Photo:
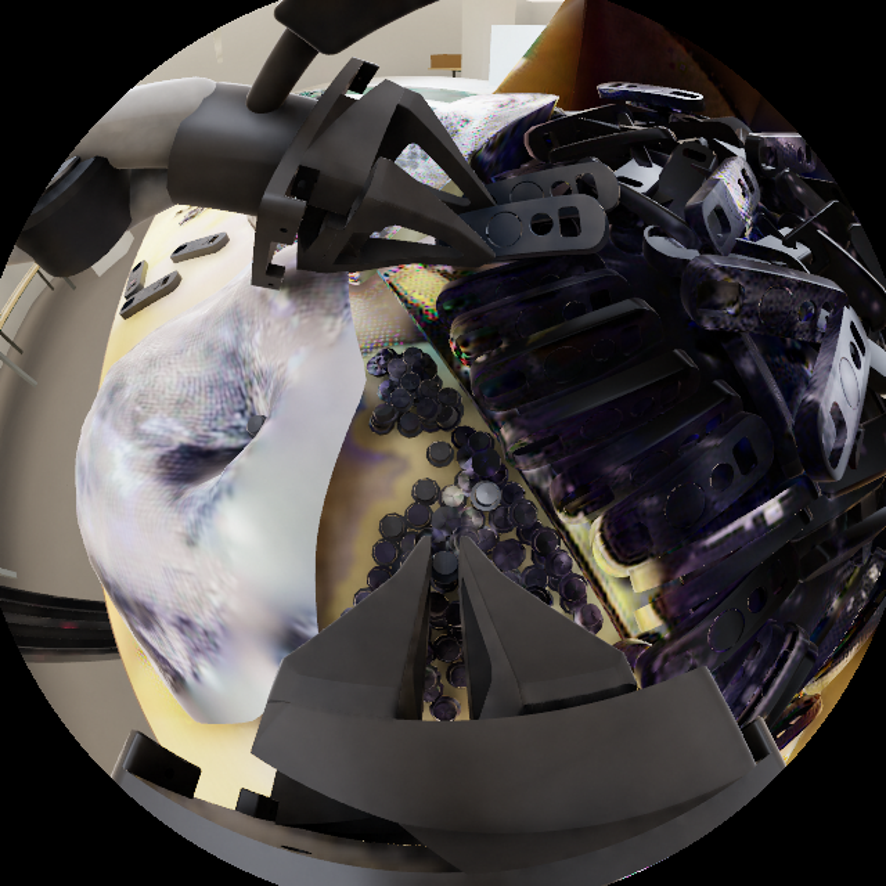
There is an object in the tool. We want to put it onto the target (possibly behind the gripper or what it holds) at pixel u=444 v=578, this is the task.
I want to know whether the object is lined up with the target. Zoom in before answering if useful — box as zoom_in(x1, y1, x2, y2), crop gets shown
zoom_in(380, 490, 520, 630)
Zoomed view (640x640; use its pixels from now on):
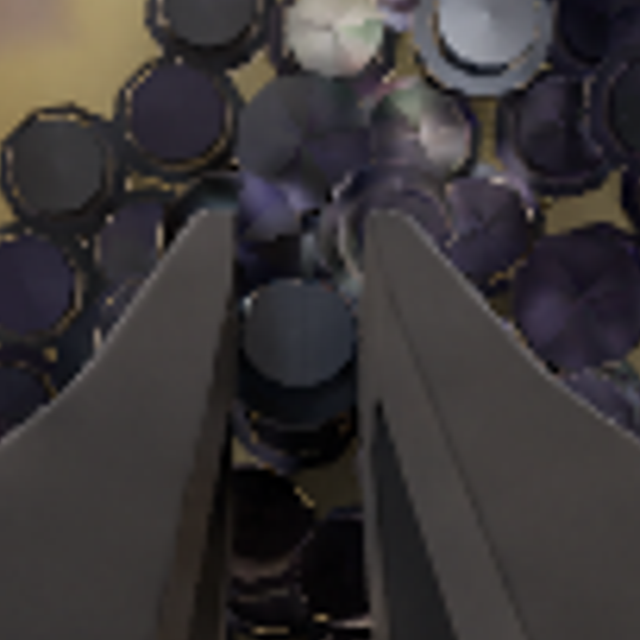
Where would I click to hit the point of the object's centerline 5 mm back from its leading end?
(298, 332)
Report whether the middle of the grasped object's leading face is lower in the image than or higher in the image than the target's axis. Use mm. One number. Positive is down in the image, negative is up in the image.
-4
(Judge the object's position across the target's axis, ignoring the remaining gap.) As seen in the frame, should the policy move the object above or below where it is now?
Below
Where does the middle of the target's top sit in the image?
(295, 403)
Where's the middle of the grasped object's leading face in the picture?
(296, 355)
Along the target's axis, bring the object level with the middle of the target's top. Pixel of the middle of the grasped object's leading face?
(296, 357)
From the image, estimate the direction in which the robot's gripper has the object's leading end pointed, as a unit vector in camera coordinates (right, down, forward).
[-0.03, 0.70, 0.72]
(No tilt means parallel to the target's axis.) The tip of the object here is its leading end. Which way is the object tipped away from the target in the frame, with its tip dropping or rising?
dropping
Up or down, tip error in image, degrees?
Down 21°
